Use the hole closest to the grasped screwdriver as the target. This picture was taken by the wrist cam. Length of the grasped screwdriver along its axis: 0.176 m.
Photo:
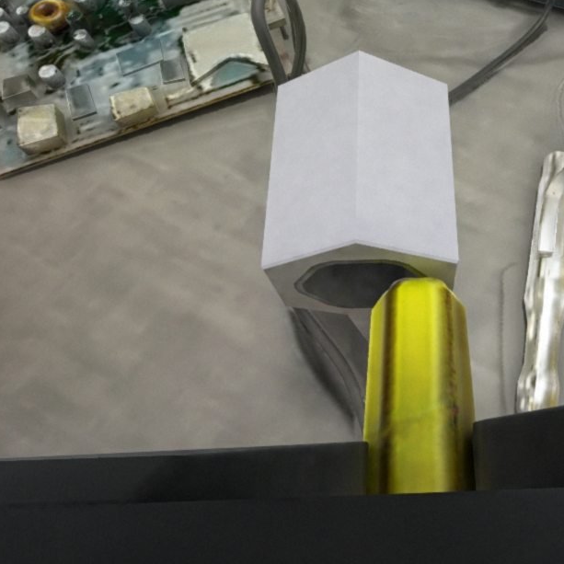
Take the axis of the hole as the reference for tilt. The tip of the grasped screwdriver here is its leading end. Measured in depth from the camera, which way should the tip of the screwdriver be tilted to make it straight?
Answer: Toward the camera

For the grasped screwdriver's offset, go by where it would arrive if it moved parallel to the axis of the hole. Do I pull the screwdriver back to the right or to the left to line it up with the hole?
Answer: left
